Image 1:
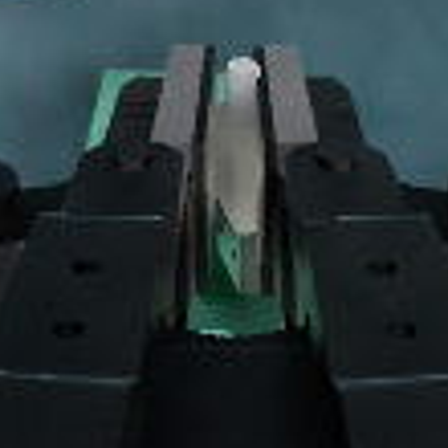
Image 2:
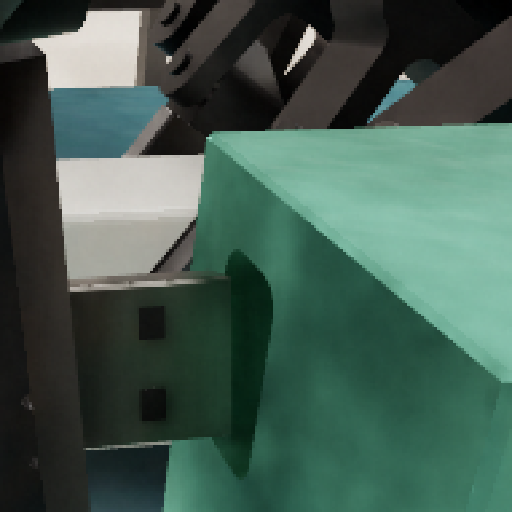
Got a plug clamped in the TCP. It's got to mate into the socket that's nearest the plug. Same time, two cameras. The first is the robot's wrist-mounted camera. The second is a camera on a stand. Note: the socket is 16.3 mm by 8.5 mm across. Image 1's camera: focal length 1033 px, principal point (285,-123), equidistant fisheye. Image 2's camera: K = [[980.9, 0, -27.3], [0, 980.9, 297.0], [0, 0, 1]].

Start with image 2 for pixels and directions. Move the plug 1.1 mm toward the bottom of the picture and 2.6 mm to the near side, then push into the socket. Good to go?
No. Roll the plug 17 degrees clockwise, as seen from its back end. Then make that move, and slide it straight in.

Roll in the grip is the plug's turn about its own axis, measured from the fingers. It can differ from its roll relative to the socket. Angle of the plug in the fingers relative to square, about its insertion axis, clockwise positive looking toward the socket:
-17°

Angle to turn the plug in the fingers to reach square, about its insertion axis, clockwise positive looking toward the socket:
+17°
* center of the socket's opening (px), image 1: (224,270)
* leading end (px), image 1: (242,268)
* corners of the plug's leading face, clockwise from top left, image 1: (217,247), (244,242), (268,289), (239,295)
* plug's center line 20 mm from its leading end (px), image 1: (242,164)
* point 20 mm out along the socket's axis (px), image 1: (225,168)
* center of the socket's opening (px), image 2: (237,365)
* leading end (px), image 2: (218,351)
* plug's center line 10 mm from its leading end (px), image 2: (89,361)
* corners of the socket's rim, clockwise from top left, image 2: (229,239), (278,288), (245,492), (204,427)
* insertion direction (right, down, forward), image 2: [0.99, -0.05, 0.13]
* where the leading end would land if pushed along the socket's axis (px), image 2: (222,351)
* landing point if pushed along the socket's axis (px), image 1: (242,269)
